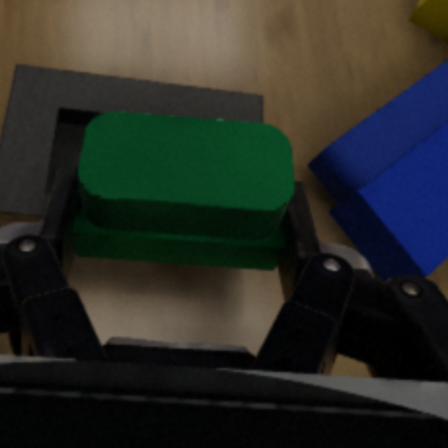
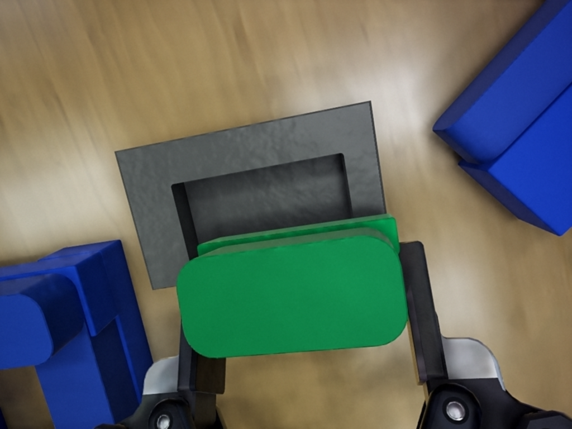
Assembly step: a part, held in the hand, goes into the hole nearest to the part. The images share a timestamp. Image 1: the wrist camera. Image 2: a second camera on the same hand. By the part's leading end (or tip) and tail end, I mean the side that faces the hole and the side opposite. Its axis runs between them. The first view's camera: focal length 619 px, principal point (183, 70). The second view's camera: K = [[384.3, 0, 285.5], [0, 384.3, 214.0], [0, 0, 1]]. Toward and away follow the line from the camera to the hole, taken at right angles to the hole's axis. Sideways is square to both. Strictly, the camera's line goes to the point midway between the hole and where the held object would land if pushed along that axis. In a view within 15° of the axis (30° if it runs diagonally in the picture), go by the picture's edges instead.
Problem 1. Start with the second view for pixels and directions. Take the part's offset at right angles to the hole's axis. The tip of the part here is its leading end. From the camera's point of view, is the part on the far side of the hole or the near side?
The far side
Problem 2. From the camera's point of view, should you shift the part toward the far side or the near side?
The near side
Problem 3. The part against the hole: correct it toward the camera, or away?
toward the camera
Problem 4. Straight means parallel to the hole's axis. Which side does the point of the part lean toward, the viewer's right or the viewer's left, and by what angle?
The viewer's right, 9°
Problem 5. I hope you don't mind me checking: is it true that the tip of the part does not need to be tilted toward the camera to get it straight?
No
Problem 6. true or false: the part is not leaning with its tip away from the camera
false
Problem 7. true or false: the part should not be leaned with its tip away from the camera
true
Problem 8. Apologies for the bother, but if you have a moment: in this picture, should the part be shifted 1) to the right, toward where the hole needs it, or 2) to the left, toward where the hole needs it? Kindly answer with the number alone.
2
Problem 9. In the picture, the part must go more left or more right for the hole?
More left
